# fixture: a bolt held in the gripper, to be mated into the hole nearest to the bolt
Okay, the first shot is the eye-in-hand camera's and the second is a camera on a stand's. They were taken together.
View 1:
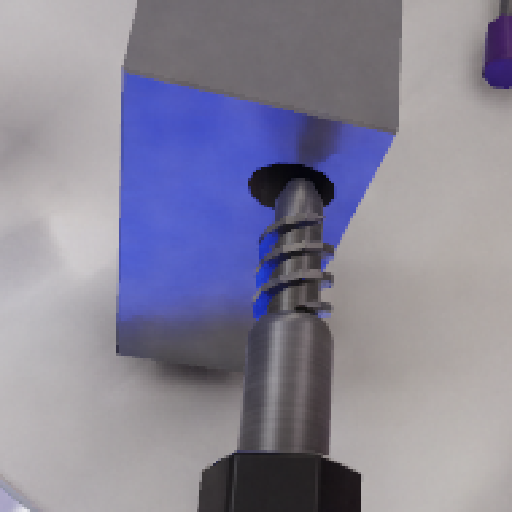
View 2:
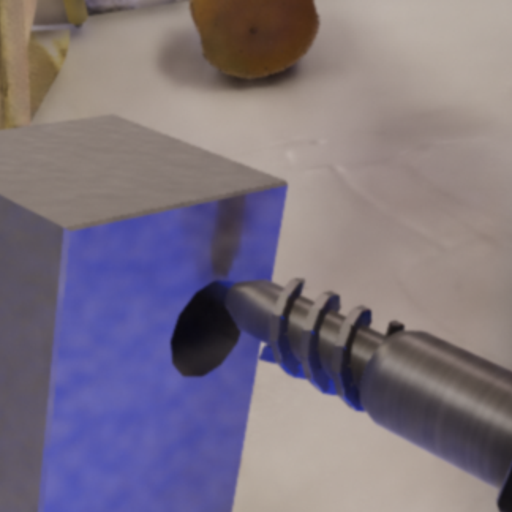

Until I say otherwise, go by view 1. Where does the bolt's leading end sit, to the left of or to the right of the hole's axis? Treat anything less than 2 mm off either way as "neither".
neither
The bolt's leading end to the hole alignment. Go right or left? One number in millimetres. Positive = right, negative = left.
-1.5
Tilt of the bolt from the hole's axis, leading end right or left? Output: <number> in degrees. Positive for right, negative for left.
-1
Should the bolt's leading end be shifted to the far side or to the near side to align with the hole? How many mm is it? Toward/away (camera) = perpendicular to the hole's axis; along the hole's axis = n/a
Far side, 6.4 mm
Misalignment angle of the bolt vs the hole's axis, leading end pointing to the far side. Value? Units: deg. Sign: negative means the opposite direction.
-1
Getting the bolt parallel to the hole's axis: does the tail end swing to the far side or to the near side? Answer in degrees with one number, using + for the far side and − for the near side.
-1
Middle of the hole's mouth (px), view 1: x=291, y=189
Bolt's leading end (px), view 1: x=301, y=184
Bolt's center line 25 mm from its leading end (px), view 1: x=292, y=322
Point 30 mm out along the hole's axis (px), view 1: x=275, y=347
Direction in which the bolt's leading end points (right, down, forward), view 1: [0.02, -0.91, 0.42]
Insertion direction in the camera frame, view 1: [0.04, -0.90, 0.44]
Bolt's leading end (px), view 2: x=233, y=295
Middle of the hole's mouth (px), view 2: x=209, y=329
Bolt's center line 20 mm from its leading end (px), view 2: x=350, y=353
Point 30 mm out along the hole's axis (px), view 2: x=380, y=421
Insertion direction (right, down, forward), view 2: [-0.61, -0.35, 0.71]
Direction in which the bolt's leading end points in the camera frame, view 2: [-0.63, -0.36, 0.69]
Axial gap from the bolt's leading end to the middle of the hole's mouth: 3.1 mm
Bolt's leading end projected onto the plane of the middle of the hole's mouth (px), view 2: x=217, y=287
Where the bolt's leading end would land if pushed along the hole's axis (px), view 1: x=302, y=168
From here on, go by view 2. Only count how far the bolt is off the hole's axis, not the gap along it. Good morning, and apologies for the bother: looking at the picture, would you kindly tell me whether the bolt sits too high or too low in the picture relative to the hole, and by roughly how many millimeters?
Too high, by 5.9 mm
